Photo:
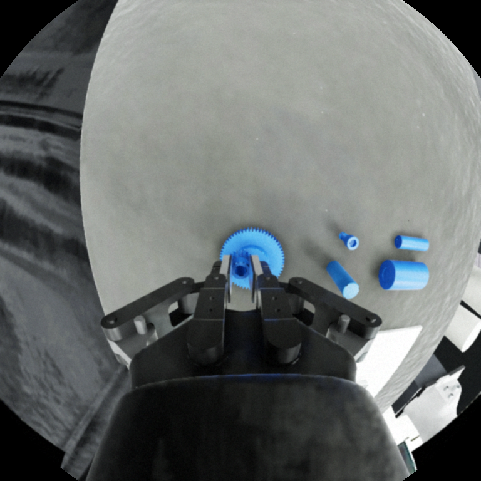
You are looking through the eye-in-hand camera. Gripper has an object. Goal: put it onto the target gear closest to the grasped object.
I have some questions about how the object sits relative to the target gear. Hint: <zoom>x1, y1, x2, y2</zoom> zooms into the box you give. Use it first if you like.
<zoom>170, 190, 280, 300</zoom>
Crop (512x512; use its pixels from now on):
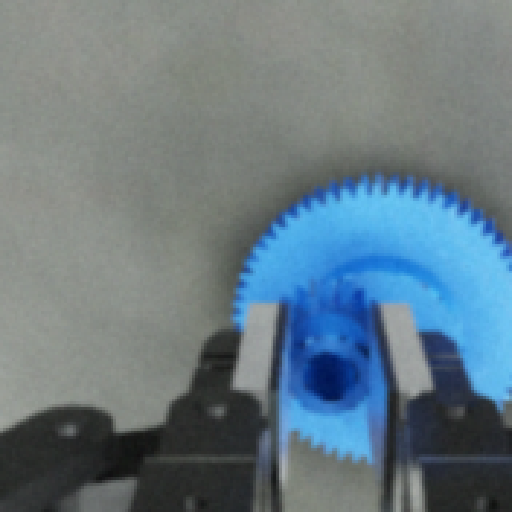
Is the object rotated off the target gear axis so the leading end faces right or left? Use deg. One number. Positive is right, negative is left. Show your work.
Leading end at (327, 330)
20 mm back along its center line: (329, 376)
If it were straight, that would be at (314, 374)
The difference has a component of 15.0 px right
At about 5.94 px/mm, that's 15.0 / 5.94 = 2.5 mm
Its tail end leans asin(2.5 / 20) = 7° that way, so its leading end points left
So: -7
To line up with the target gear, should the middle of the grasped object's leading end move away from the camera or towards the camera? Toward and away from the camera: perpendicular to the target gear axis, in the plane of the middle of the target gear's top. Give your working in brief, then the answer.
Leading end at (327, 330), target gear at (378, 352)
Gap along the axis ≈ 2.6 mm
Pushed straight on, it lands at (328, 325)
Its miss has a component of 16.6 px towards the camera
Scale that way ≈ 4.8 px/mm
Offset = 16.6 / 4.8 = 3.5 mm
So: Away
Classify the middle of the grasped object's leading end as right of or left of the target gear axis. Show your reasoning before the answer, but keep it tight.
Leading end at (327, 330), target gear at (378, 352)
Gap along the axis ≈ 2.6 mm
Pushed straight on, it lands at (328, 325)
Its miss has a component of 54.6 px left
Scale that way ≈ 5.22 px/mm
Offset = 54.6 / 5.22 = 10.5 mm
So: Left
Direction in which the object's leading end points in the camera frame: [-0.03, -0.29, 0.96]
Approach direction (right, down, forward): [0.10, -0.28, 0.96]
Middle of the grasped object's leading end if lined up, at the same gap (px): (378, 358)
